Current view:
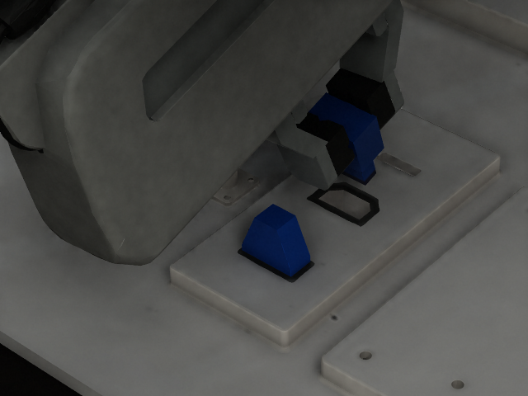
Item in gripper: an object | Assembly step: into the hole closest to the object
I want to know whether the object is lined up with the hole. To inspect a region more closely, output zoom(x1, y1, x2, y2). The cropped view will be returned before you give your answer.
zoom(250, 50, 440, 240)
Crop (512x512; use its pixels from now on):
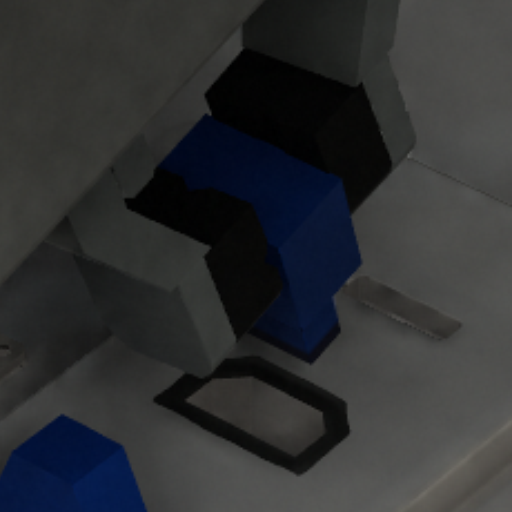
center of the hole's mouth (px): [263, 408]
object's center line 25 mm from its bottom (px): [243, 185]
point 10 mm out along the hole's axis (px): [263, 345]
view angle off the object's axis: 40°
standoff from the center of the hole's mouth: 0.016 m
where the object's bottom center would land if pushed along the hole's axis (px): [278, 415]

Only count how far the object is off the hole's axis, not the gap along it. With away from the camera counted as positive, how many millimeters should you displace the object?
1 mm

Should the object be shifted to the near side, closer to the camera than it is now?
No

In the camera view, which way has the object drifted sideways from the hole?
To the right

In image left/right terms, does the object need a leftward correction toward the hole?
Yes

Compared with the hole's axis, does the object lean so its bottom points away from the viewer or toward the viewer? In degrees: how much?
away, 13°

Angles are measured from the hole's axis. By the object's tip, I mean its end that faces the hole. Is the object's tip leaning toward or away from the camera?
It's leaning away from the camera.
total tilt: 16°
